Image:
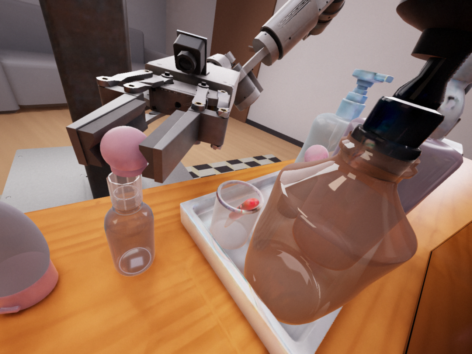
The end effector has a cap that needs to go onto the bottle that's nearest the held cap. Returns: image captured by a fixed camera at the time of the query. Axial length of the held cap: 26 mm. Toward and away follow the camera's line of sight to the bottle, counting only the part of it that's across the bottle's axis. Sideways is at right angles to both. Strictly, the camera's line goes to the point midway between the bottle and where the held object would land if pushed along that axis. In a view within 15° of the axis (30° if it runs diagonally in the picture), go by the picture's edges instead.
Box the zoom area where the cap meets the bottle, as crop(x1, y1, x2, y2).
crop(80, 90, 180, 190)
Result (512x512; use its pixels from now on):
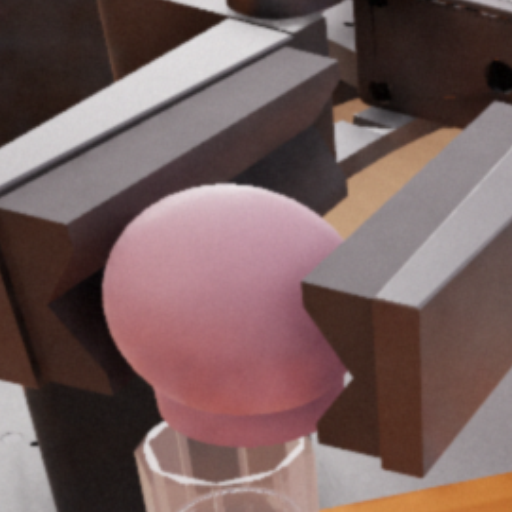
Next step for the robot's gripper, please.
Shift the cap 3.5 mm left. Then slide it straight on.
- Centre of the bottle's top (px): [226, 442]
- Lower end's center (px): [255, 399]
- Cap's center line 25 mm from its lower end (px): [232, 201]
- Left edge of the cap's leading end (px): [158, 406]
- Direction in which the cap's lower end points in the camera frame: [-0.23, 0.79, 0.57]
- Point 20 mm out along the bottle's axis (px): [206, 294]
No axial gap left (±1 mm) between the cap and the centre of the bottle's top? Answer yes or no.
No
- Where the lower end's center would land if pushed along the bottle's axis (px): [259, 441]
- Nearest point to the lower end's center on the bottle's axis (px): [220, 400]
